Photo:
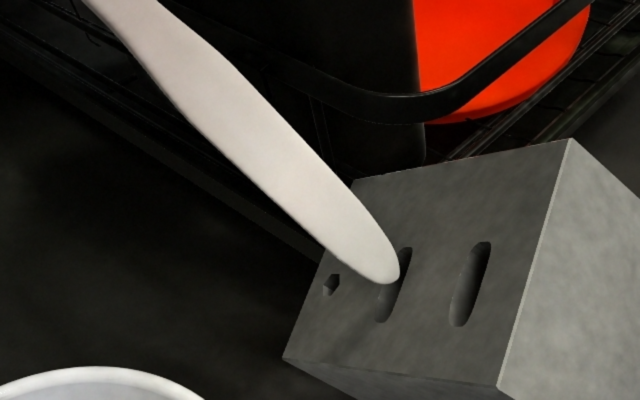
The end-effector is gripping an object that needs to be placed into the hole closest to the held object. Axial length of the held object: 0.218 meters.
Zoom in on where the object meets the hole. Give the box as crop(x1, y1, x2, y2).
crop(200, 90, 510, 400)
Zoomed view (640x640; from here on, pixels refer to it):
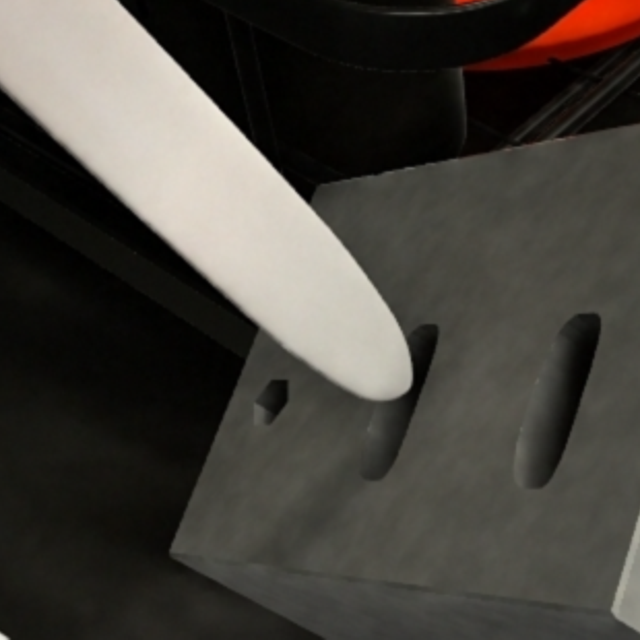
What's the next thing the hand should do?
Tilt the object's back end 9° toward the bottom of the picture and 4° to the far side, pivoting on its leading end. Shift the object 1.8 mm toward the bottom of the picture and 3.6 mm to the far side. Then push it straight in.
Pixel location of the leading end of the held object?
(404, 386)
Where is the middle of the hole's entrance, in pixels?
(397, 400)
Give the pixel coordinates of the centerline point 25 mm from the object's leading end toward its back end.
(267, 253)
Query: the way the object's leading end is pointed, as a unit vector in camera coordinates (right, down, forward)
[0.62, 0.60, 0.51]
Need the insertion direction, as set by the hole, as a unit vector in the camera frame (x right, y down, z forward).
[0.74, 0.50, 0.46]
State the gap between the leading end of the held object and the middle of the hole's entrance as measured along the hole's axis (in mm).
2.7
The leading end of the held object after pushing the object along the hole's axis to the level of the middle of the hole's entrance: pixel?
(421, 397)
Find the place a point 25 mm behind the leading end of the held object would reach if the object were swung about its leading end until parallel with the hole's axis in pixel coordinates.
(238, 278)
